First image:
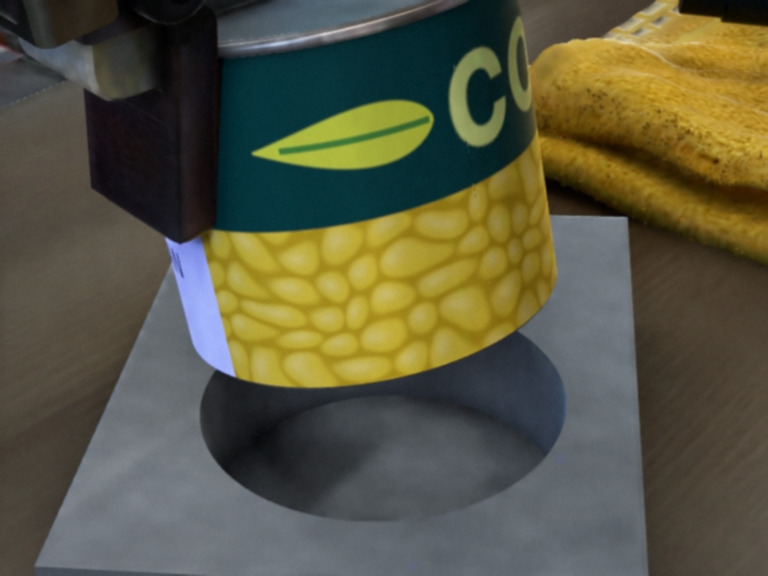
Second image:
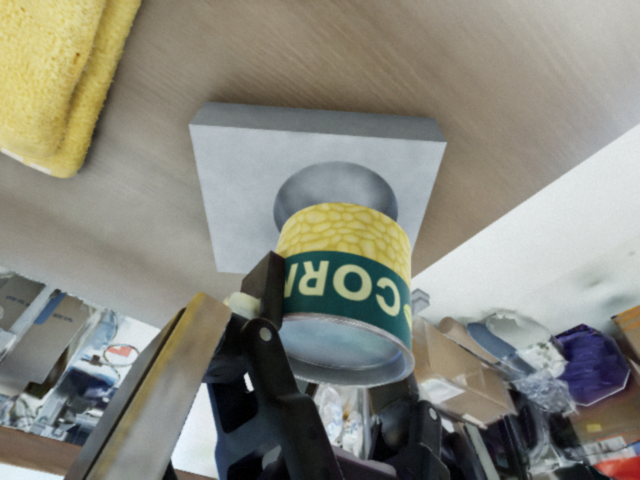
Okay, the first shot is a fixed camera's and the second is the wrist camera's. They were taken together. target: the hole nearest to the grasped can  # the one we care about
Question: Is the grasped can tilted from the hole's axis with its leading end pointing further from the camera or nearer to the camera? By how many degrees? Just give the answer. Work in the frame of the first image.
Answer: Nearer, 7.6 degrees
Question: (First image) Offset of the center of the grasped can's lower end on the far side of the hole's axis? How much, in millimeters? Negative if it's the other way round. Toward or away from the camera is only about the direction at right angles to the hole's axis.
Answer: -4.5
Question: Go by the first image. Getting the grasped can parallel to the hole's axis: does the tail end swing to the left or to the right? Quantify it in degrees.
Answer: Right, 7.6 degrees
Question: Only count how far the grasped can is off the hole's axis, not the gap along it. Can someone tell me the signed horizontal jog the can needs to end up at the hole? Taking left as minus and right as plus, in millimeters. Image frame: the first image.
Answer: +0.8 mm
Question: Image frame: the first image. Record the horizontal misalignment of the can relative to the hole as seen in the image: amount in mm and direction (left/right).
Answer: 0.8 mm left
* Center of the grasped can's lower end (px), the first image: (373, 297)
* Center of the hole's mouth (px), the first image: (382, 398)
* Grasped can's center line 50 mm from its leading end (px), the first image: (317, 17)
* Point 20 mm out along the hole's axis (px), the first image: (378, 308)
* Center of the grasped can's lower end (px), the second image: (344, 248)
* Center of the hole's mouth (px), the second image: (335, 216)
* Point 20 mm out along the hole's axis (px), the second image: (334, 240)
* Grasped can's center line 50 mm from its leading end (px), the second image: (330, 344)
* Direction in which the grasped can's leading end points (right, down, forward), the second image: [0.16, -0.76, 0.63]
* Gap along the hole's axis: 25.3 mm
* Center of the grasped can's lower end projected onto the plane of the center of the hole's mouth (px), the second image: (343, 217)
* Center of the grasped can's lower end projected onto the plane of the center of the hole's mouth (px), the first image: (378, 413)
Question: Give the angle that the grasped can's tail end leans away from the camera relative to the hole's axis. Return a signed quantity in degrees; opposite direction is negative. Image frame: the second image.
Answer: 8.1
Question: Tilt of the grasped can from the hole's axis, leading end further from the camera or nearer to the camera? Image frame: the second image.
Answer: Nearer
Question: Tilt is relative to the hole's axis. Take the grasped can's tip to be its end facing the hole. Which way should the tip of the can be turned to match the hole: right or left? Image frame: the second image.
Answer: Left
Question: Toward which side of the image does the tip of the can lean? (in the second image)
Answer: Right
